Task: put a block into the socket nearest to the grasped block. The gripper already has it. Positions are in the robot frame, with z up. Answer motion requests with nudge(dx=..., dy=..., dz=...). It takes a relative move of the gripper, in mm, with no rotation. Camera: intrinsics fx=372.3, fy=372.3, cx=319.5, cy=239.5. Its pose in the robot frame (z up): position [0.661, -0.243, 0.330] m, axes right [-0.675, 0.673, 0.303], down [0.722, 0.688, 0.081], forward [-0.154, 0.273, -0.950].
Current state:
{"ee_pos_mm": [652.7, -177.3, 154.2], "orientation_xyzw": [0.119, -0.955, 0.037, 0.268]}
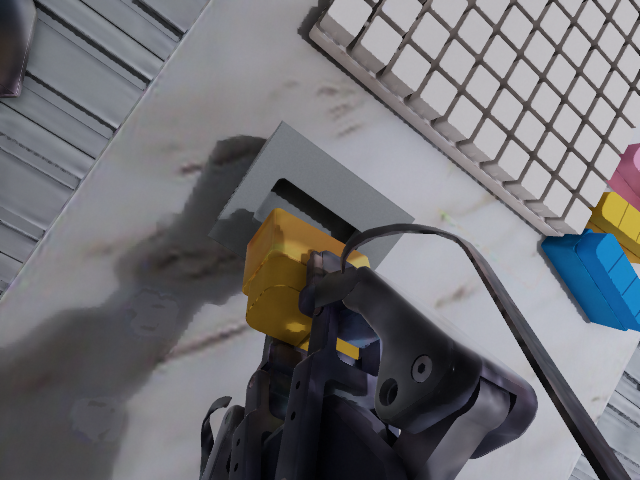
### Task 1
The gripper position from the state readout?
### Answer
[652.7, -177.3, 154.2]
